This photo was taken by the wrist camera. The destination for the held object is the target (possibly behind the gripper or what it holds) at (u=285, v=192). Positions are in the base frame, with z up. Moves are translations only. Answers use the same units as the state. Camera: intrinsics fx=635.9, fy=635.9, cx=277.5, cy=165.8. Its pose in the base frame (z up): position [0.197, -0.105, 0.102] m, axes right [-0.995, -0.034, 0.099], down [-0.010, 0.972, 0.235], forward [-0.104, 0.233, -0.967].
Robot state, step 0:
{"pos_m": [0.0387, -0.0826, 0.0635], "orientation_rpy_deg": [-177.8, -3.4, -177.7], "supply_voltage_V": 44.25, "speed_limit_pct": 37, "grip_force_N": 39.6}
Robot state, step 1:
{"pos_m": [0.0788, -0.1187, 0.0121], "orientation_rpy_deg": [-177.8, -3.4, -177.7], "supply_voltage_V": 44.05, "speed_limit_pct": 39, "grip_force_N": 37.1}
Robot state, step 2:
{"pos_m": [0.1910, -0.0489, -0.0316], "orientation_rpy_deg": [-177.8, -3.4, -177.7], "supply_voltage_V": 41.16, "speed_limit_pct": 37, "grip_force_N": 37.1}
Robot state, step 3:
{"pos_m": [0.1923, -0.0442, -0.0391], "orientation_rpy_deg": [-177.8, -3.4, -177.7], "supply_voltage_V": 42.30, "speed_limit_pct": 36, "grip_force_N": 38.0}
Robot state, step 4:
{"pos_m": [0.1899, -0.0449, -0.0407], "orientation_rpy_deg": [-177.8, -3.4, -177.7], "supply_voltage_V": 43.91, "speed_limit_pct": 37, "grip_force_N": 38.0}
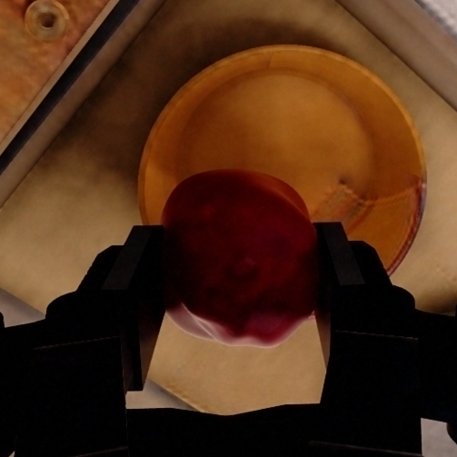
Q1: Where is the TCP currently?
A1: [0.1899, -0.0449, -0.0407]
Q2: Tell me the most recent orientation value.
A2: [-177.8, -3.4, -177.7]
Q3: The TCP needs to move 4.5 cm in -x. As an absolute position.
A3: [0.1449, -0.0449, -0.0407]
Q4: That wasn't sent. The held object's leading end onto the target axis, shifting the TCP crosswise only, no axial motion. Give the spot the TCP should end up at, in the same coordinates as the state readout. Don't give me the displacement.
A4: [0.1754, -0.0555, -0.0407]
